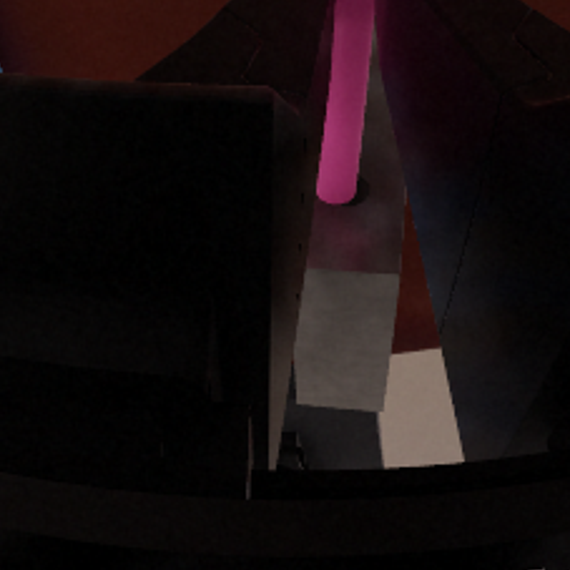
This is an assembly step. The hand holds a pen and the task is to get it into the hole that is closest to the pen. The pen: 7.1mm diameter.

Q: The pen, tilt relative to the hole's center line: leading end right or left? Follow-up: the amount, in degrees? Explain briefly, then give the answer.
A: Leading end at (335, 189)
30 mm back along its center line: (346, 59)
If it were straight, that would be at (335, 57)
The difference has a component of 10.9 px right
At about 6.5 px/mm, that's 10.9 / 6.5 = 1.7 mm
Its tail end leans asin(1.7 / 30) = 3° that way, so its leading end points left
Answer: 3 degrees left

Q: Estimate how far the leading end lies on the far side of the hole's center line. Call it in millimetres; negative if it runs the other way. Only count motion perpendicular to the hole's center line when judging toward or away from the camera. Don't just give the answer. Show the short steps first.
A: Leading end at (335, 189), hole at (347, 189)
Gap along the axis ≈ 2.1 mm
Pushed straight in, it lands at (335, 197)
Its miss has a component of 7.3 px closer to the camera
Scale that way ≈ 4.0 px/mm
Offset = 7.3 / 4.0 = 1.8 mm
Answer: -1.8

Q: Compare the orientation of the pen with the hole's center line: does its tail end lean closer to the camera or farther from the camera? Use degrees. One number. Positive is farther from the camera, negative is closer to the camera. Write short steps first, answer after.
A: If it were straight, the pen would be seen about 43° from end-on
It's seen about 42° from end-on
Its tail end leans 43 - 42 = 1° closer to the camera, so its leading end points farther from the camera
Answer: -1

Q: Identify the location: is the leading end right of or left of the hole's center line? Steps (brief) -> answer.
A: Leading end at (335, 189), hole at (347, 189)
Gap along the axis ≈ 2.1 mm
Pushed straight in, it lands at (335, 197)
Its miss has a component of 11.4 px left
Scale that way ≈ 5.57 px/mm
Offset = 11.4 / 5.57 = 2.0 mm
Answer: left
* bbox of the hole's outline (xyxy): [323, 173, 370, 206]
